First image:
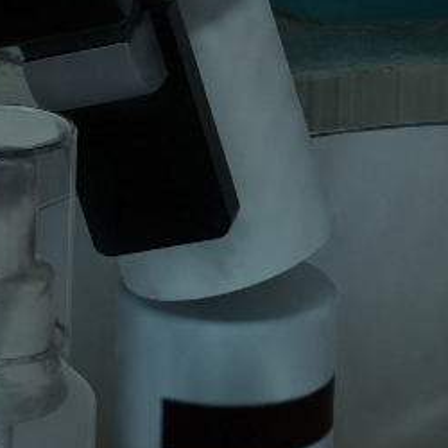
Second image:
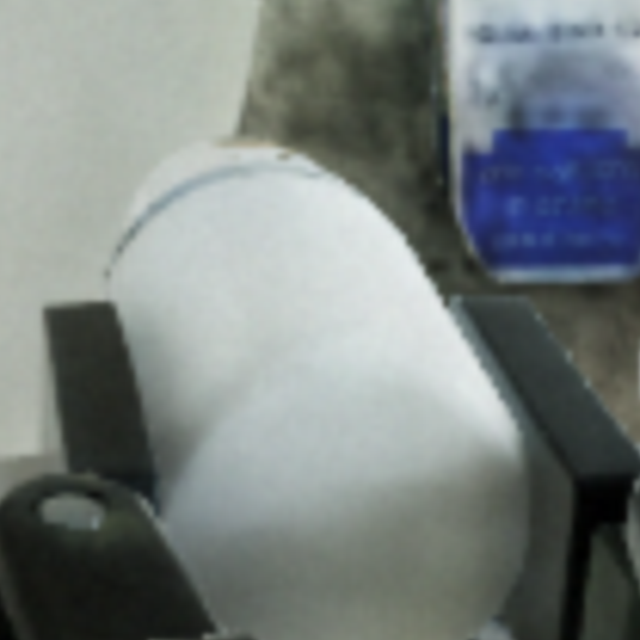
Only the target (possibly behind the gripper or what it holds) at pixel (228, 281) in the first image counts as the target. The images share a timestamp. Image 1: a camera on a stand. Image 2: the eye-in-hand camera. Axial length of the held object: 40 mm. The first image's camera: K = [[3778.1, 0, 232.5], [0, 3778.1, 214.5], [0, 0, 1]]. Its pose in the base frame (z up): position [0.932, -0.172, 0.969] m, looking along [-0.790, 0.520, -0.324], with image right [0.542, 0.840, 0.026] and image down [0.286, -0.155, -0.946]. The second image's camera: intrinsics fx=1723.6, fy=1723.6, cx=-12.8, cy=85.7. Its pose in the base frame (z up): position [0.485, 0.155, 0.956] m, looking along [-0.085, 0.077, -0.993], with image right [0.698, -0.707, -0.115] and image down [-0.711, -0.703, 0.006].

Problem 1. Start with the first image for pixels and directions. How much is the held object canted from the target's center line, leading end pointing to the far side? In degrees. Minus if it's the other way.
3

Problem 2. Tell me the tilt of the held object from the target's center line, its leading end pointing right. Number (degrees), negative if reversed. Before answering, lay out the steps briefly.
Leading end at (230, 248)
10 mm back along its center line: (211, 191)
If it were straight, that would be at (231, 187)
The difference has a component of 20.1 px left
At about 6.51 px/mm, that's 20.1 / 6.51 = 3.1 mm
Its rear end leans asin(3.1 / 10) = 18° that way, so its leading end points right
Answer: 18

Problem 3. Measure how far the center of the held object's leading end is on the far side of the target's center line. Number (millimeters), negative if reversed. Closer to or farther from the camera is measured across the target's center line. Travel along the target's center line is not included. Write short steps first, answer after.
Leading end at (230, 248), target at (228, 281)
Gap along the axis ≈ 5.4 mm
Pushed straight on, it lands at (229, 281)
Its miss has a component of 0.0 px to the far side
Scale that way ≈ 2.2 px/mm
Offset = 0.0 / 2.2 = 0.0 mm
Answer: 0.0
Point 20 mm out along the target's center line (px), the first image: (231, 159)
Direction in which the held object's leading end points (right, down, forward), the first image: [0.28, 0.89, 0.36]
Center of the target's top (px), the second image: (258, 320)
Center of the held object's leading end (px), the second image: (259, 326)
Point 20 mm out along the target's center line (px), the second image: (266, 350)
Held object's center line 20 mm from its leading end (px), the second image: (293, 418)
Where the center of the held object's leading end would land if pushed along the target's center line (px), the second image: (257, 319)

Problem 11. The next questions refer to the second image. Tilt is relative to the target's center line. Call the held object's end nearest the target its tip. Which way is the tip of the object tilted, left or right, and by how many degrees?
Left, 7 degrees

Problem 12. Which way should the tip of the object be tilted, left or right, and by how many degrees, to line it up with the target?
Right, 7 degrees
